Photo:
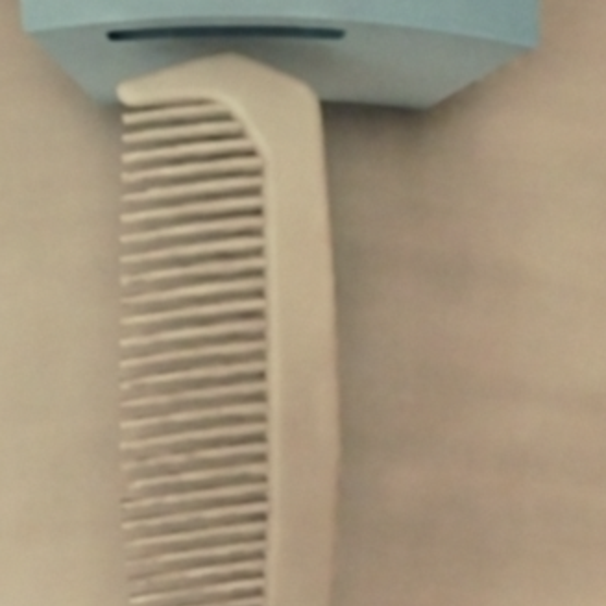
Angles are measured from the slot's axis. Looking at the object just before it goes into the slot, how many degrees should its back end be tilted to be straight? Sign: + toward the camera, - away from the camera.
-5°
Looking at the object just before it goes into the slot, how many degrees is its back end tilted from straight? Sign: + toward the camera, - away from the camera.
+5°
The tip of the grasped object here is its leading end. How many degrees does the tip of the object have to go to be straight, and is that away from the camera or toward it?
5°, toward the camera
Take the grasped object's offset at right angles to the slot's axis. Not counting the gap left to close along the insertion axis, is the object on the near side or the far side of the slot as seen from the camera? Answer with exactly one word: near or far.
far
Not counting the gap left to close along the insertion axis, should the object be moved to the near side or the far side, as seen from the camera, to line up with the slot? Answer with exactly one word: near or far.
near
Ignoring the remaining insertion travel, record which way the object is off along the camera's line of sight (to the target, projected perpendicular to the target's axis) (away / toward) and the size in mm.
Away, 2.8 mm
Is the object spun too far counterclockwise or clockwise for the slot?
Clockwise
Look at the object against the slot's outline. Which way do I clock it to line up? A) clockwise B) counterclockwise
B
